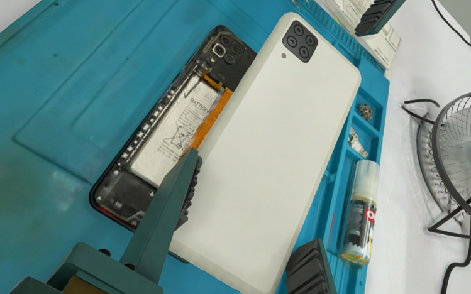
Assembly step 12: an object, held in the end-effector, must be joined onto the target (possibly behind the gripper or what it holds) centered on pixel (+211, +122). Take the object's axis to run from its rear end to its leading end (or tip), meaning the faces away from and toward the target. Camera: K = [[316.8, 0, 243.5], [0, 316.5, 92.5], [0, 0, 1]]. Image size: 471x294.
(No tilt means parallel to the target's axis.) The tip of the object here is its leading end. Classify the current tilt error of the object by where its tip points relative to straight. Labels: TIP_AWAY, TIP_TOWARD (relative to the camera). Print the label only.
TIP_AWAY

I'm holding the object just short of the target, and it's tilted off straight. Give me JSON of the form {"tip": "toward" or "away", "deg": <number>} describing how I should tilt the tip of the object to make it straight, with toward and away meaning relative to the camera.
{"tip": "toward", "deg": 9}

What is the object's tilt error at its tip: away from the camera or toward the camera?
The tip is off by 9° away from the camera.

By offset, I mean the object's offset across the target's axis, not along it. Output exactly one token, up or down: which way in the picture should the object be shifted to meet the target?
up

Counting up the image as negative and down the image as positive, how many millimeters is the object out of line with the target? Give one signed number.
+28 mm

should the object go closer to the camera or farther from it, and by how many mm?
closer to the camera, 14 mm

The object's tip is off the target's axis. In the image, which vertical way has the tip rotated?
Up

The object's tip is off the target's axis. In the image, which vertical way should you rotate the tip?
Down
